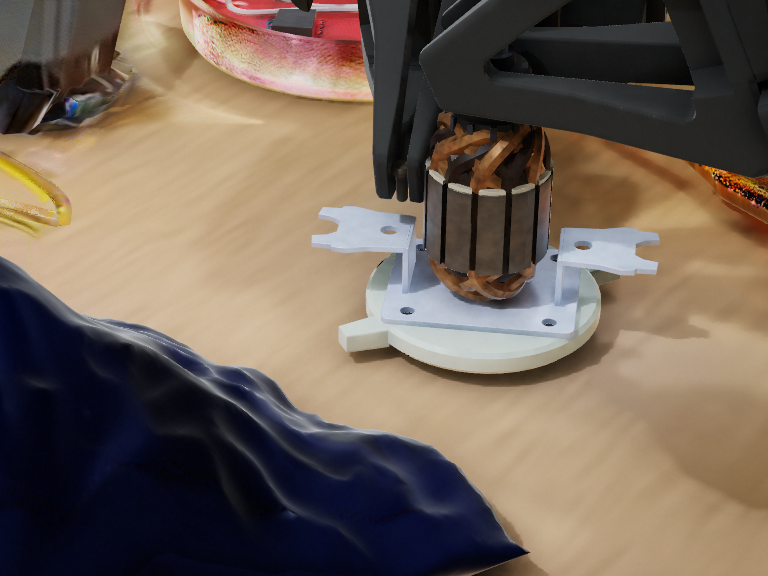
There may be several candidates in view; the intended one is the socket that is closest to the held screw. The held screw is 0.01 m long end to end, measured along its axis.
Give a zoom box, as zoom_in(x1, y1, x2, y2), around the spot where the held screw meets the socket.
zoom_in(350, 130, 470, 250)
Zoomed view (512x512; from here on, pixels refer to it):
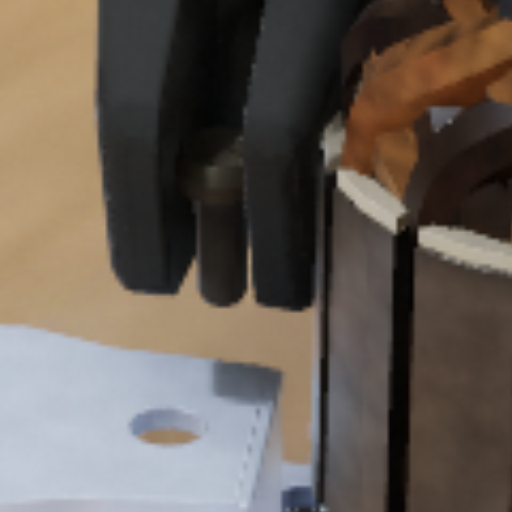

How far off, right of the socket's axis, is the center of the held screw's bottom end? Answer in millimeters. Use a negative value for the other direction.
2.9

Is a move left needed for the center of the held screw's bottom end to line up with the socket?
Yes
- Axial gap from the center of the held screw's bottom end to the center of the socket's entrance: 7.7 mm
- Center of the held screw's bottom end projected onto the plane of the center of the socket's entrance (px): [220, 416]
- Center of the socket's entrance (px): [168, 426]
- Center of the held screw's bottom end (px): [222, 296]
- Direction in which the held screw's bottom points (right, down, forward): [0.02, 0.79, 0.61]

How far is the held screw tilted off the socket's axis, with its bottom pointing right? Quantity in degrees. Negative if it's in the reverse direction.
2

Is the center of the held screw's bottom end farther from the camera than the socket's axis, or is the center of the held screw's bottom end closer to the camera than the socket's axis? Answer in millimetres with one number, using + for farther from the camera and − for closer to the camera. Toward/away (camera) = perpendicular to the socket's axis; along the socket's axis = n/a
1.1

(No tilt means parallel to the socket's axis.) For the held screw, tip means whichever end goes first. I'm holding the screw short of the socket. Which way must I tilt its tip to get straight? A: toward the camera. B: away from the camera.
A

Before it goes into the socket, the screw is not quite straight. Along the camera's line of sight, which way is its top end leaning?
Toward the camera
